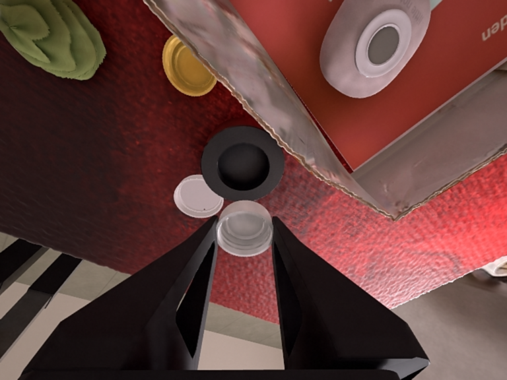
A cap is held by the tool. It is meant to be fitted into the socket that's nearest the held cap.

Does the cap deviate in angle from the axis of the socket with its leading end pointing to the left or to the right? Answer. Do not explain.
right
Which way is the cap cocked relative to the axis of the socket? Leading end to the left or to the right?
right
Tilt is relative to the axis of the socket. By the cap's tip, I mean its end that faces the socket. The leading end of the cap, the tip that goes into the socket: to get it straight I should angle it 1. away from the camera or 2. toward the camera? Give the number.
2
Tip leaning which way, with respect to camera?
Away from the camera.
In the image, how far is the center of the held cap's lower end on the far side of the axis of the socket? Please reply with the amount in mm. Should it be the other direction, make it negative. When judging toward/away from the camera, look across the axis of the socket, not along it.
22.3
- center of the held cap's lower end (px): (245, 221)
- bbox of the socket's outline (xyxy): [216, 142, 269, 190]
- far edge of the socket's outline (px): (245, 190)
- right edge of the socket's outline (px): (269, 166)
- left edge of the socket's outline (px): (217, 170)
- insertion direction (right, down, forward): [-0.09, -0.54, 0.84]
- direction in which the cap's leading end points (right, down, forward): [-0.01, -0.46, 0.89]
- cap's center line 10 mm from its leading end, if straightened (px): (246, 232)
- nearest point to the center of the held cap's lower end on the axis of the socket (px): (245, 192)
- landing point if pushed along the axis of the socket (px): (243, 194)
